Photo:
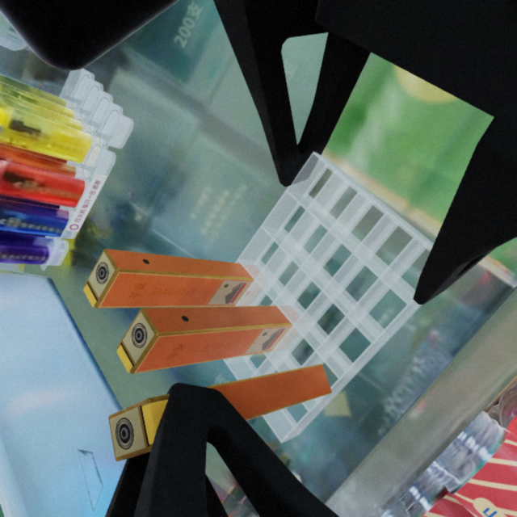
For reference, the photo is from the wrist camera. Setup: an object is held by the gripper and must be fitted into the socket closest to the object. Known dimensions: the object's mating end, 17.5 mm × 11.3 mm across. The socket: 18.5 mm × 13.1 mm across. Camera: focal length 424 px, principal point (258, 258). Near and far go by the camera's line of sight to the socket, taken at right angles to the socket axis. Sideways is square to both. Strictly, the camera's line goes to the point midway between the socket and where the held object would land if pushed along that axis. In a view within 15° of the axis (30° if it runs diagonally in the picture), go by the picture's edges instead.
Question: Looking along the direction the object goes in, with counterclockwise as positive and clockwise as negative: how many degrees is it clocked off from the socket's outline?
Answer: -23.7°
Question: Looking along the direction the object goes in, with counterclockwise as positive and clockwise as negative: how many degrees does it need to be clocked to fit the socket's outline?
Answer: 23.7°
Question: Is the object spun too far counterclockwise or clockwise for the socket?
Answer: Clockwise
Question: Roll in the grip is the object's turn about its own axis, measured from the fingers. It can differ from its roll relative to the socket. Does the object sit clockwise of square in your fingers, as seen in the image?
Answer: Yes
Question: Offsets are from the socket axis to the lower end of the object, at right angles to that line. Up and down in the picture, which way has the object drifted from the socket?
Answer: Down
